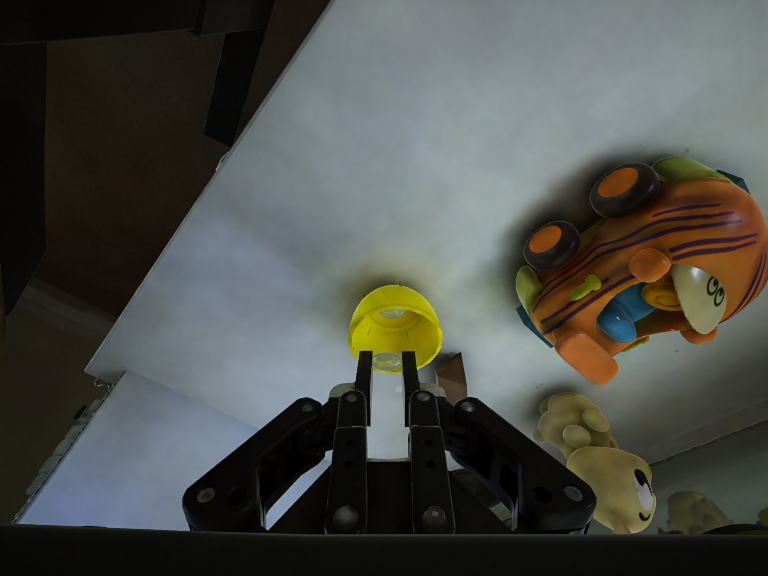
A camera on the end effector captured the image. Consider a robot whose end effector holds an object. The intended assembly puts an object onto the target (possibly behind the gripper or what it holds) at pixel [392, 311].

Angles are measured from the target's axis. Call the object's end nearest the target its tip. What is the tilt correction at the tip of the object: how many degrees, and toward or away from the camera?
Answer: 25° away from the camera
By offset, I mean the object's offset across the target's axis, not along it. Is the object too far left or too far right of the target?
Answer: left
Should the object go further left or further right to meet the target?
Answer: right
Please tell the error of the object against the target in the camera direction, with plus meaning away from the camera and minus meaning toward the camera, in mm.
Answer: -2 mm
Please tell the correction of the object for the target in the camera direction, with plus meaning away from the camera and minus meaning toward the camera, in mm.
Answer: +2 mm
